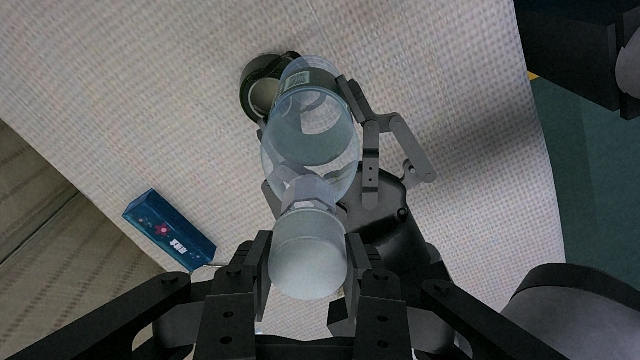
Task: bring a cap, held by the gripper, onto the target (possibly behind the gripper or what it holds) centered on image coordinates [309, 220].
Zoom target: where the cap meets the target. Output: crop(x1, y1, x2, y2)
crop(260, 170, 380, 290)
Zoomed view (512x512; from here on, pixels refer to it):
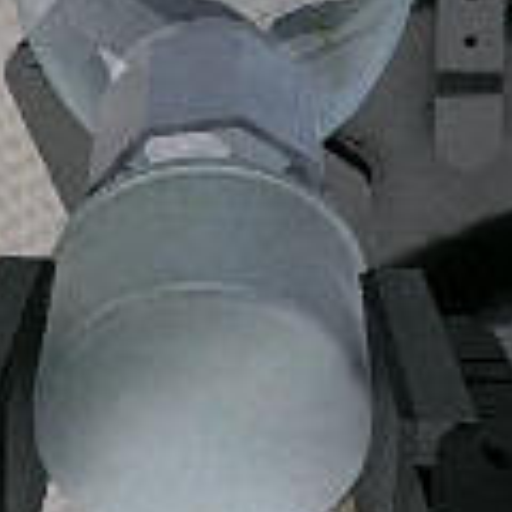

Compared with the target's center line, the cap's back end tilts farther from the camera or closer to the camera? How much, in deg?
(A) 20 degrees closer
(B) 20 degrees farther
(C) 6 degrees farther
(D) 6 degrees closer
D

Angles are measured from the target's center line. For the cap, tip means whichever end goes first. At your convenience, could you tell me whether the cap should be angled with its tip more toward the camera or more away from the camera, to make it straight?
Toward

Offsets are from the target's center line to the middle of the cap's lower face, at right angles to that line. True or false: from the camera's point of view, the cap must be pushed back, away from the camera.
False

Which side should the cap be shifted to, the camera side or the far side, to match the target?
The camera side, 4 mm.

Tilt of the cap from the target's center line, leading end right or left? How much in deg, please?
right, 1 degree
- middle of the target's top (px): x=210, y=217
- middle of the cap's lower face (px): x=207, y=293
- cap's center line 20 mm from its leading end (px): x=203, y=420
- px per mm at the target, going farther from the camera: 7.2
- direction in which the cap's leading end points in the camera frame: [-0.01, -0.44, 0.90]
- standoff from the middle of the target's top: 7 mm
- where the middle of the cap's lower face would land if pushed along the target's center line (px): x=208, y=249
